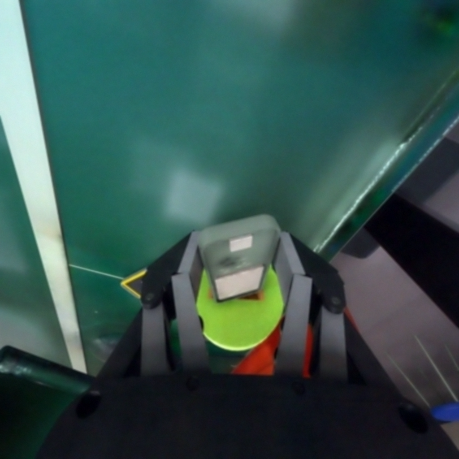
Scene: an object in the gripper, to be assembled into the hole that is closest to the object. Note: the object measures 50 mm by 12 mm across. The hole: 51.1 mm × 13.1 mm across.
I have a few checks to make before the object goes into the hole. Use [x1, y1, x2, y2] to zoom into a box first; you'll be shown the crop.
[170, 210, 300, 340]
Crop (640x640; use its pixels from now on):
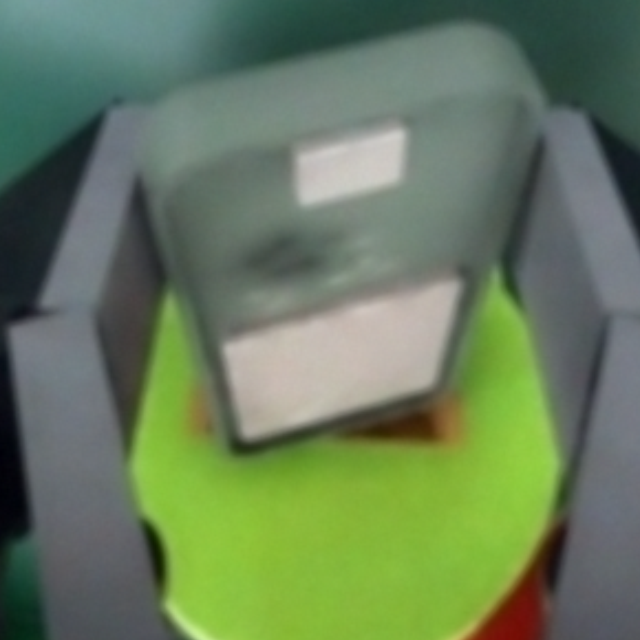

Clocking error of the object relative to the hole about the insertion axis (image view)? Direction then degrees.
CCW 18 deg

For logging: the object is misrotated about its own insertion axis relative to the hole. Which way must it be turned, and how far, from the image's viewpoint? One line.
clockwise 18 degrees

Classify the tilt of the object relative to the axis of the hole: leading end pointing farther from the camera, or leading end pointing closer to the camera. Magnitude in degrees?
0 degrees

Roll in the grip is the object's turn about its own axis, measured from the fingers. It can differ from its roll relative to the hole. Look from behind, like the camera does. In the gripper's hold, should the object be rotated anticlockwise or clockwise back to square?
It should be rotated clockwise by 17 degrees.

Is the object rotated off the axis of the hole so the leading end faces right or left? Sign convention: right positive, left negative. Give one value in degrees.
0

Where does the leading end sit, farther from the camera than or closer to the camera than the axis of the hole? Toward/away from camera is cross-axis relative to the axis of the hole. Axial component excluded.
Closer

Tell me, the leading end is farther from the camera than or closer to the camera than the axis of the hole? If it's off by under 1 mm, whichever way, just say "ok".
Closer
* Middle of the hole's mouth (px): (326, 406)
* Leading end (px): (331, 407)
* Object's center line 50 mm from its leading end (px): (334, 309)
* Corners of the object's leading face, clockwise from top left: (231, 408), (414, 356), (432, 405), (243, 461)
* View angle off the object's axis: 18 degrees
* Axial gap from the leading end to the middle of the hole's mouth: 5 mm
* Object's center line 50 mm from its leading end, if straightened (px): (335, 310)
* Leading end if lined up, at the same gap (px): (326, 399)
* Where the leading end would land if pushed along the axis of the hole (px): (331, 414)
